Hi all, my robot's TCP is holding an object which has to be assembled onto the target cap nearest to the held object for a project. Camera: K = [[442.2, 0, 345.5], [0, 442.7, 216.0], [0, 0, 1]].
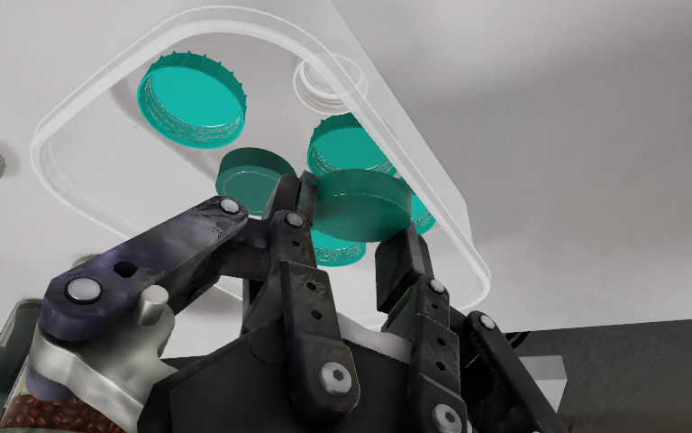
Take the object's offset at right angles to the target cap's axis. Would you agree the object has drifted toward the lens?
Yes
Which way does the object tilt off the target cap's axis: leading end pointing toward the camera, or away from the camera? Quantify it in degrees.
Toward, 8.0°
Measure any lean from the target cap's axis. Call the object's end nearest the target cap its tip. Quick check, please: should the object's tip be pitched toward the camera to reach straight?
No
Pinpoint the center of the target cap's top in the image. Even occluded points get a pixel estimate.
[353, 162]
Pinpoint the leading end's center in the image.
[359, 197]
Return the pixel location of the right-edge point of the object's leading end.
[412, 201]
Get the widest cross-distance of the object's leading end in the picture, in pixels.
104 px
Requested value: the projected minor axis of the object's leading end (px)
53 px
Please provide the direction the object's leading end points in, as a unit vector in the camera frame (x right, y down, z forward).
[0.09, -0.88, 0.46]
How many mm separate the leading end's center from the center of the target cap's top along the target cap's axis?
23 mm
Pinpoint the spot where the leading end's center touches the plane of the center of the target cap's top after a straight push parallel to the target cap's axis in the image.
[360, 154]
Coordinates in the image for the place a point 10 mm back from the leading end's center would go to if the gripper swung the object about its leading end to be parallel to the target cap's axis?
[359, 218]
